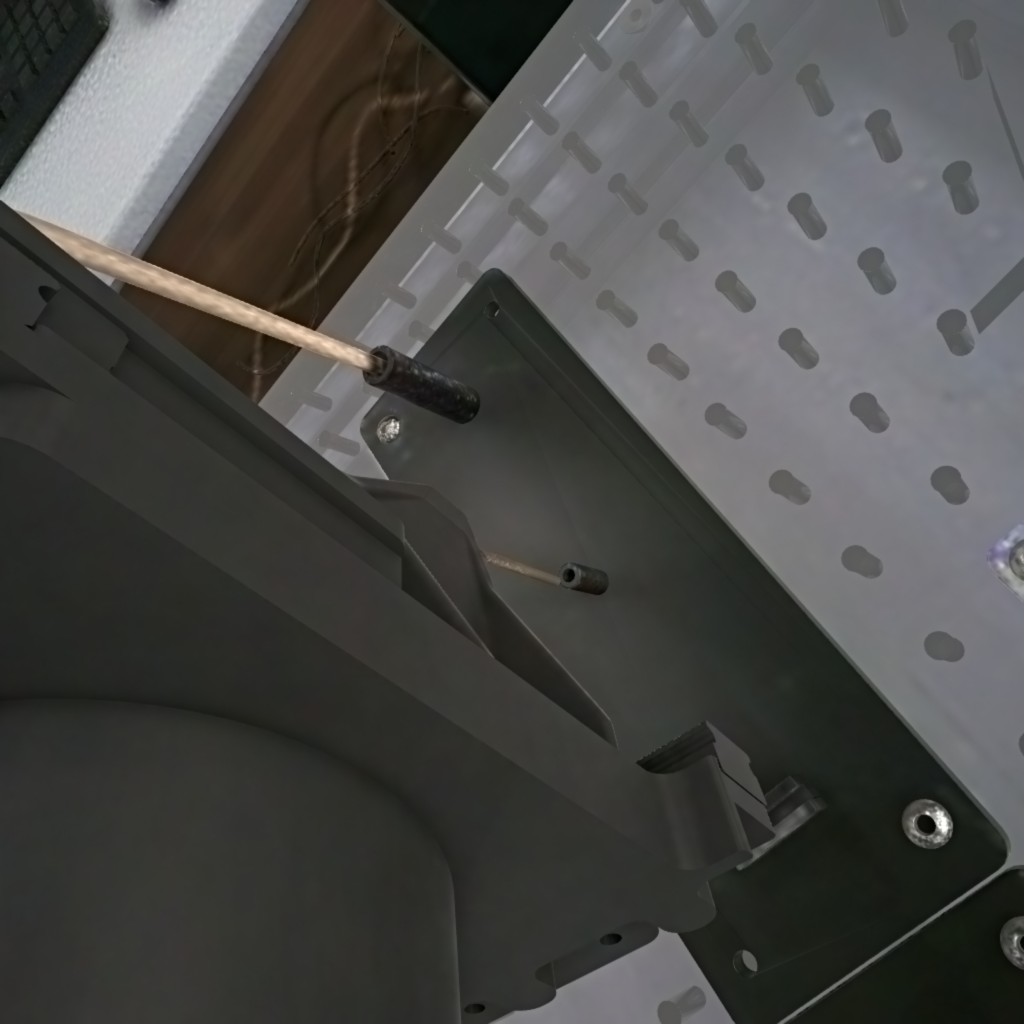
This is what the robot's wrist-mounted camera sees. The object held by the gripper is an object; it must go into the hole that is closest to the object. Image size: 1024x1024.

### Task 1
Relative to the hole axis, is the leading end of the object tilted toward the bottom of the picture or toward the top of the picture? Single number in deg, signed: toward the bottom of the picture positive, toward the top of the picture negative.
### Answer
3

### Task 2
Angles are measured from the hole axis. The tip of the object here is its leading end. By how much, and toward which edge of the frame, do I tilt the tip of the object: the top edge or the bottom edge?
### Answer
3° toward the top edge

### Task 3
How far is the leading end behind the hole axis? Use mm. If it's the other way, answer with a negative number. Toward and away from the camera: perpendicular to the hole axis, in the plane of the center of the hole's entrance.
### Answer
-0.5

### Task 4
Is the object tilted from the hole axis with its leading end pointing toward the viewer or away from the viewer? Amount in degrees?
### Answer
Away, 2°

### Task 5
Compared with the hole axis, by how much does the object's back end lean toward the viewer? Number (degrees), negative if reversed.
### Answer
2
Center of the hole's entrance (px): (568, 575)
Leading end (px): (556, 581)
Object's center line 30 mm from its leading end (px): (487, 557)
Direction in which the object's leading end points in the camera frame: [0.52, 0.24, 0.82]
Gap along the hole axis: 5.4 mm
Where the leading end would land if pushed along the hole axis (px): (568, 584)
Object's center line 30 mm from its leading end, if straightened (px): (482, 564)
